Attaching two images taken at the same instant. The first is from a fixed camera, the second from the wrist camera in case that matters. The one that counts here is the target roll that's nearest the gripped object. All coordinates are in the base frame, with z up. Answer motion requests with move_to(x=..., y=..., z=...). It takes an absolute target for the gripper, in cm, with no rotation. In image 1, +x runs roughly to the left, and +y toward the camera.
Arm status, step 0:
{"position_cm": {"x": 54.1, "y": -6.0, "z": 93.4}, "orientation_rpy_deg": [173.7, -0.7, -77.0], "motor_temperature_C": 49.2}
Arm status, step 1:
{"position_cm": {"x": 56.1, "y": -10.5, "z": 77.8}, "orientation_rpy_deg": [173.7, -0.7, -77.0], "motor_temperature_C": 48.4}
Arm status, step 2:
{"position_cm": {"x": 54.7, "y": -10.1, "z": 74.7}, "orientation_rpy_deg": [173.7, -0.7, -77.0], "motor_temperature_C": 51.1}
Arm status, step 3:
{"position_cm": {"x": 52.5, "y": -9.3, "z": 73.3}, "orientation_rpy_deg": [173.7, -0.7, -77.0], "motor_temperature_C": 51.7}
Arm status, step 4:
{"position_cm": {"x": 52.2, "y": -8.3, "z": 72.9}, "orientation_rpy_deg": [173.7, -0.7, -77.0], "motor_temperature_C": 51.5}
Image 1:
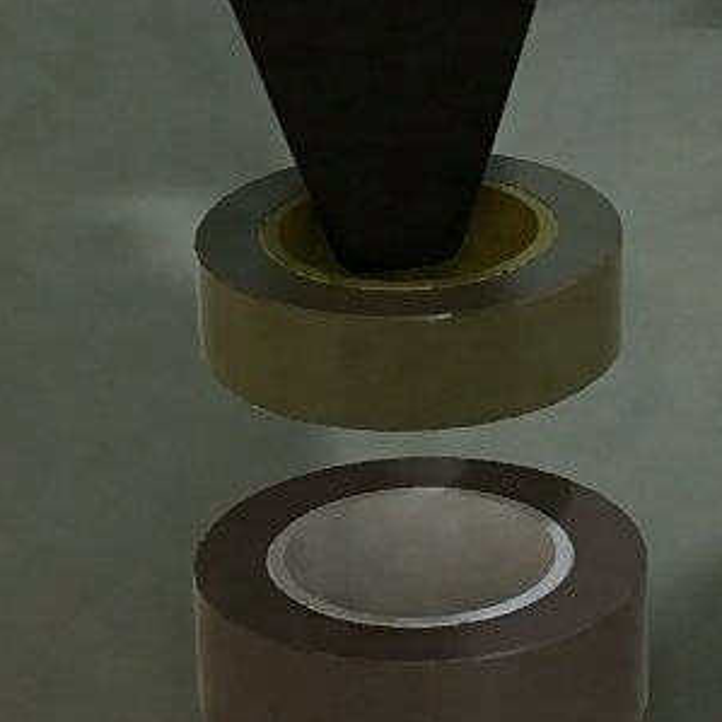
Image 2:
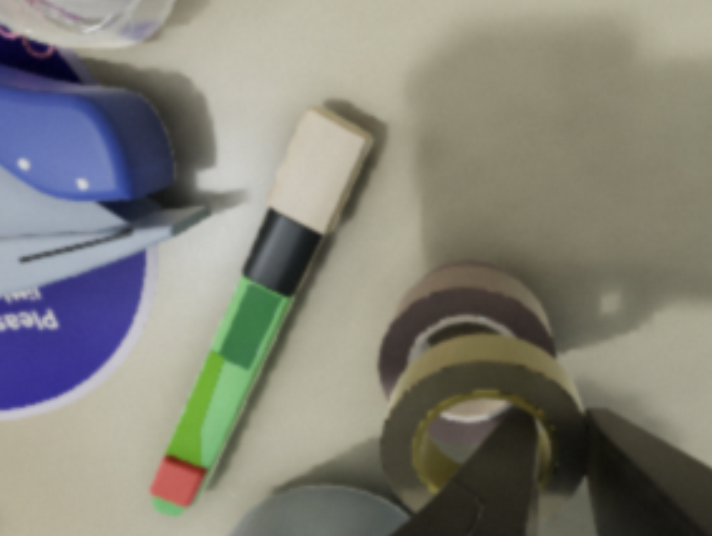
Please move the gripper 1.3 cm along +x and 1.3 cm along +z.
move_to(x=53.5, y=-8.3, z=74.2)
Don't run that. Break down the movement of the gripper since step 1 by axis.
{"x": -3.9, "y": 2.2, "z": -4.9}
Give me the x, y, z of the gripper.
{"x": 52.2, "y": -8.3, "z": 72.9}
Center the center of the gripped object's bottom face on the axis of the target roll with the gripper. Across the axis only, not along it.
move_to(x=52.1, y=-7.9, z=72.9)
